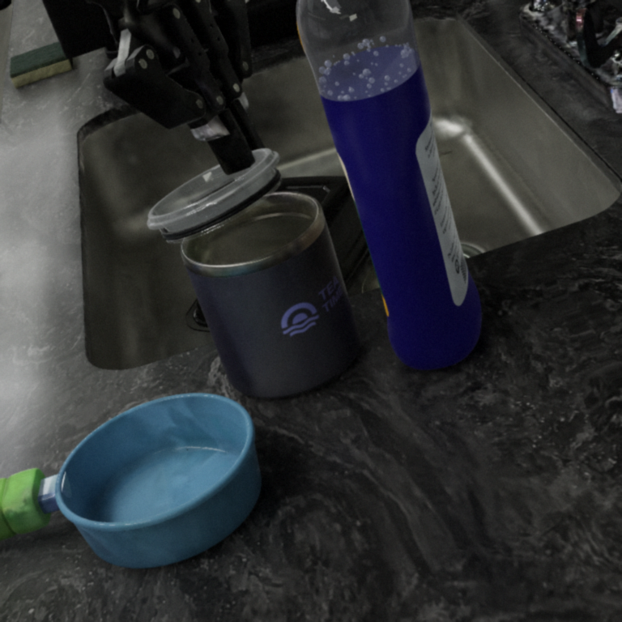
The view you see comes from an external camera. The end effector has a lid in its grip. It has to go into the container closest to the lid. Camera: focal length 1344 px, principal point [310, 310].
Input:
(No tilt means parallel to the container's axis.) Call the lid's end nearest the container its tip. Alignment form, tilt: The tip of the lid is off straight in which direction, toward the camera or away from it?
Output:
The tip is off straight by 13° toward the camera.
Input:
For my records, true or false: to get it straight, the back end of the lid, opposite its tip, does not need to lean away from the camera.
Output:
True
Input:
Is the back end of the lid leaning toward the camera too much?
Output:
No
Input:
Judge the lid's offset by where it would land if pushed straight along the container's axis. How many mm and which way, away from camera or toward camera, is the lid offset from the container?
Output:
3.1 mm toward the camera.
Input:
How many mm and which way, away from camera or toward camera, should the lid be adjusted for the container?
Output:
3.1 mm away from the camera.
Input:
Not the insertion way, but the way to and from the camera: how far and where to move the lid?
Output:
3.1 mm farther from the camera
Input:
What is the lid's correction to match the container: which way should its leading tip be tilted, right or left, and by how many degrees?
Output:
Left, 10 degrees
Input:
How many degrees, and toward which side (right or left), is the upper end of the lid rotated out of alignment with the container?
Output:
10° to the left
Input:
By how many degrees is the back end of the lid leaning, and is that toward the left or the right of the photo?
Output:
10°, toward the left.
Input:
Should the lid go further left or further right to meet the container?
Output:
right
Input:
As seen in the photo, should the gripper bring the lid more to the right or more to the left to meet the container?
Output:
It should bring it more to the right.
